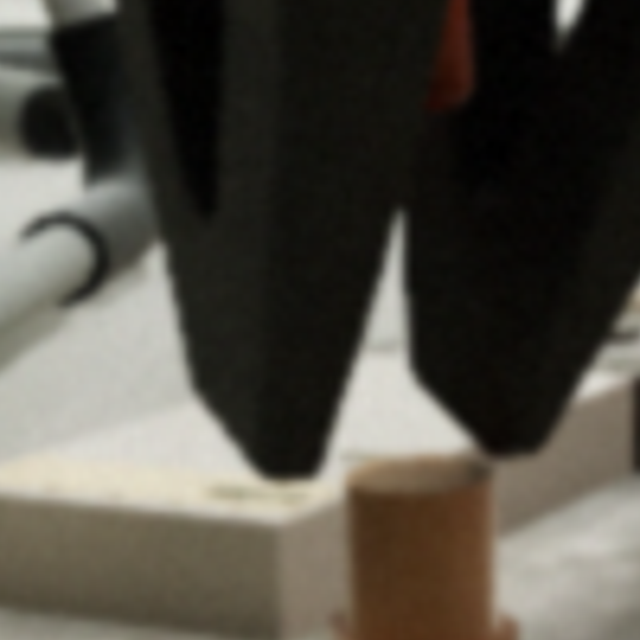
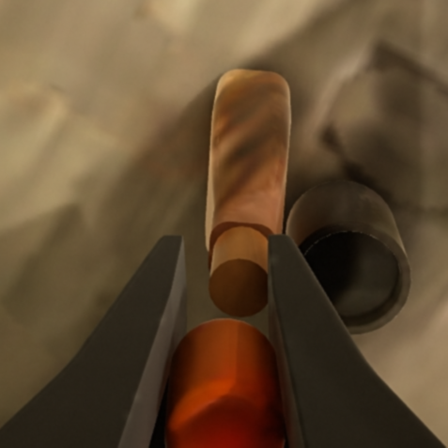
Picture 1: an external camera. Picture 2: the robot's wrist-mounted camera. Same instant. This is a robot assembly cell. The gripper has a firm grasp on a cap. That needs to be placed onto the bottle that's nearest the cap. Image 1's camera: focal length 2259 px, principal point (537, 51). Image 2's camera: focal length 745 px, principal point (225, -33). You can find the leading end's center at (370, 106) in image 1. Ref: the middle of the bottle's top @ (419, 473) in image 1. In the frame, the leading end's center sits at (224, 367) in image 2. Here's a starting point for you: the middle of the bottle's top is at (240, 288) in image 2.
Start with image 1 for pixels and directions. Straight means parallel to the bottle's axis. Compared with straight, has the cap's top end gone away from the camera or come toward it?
Away
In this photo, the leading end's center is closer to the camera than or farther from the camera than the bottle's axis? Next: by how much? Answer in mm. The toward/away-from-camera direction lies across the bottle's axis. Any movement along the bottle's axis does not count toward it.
Farther, 3 mm
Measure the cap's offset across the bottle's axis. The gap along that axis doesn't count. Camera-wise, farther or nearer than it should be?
Farther
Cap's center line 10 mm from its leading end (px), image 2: (224, 423)
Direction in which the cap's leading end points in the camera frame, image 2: [0.00, -0.04, 1.00]
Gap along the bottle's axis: 22 mm
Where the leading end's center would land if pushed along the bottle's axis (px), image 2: (233, 261)
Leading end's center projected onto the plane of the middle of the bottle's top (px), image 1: (380, 461)
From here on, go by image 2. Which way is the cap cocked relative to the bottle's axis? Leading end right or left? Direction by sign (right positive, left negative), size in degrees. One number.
-2.8
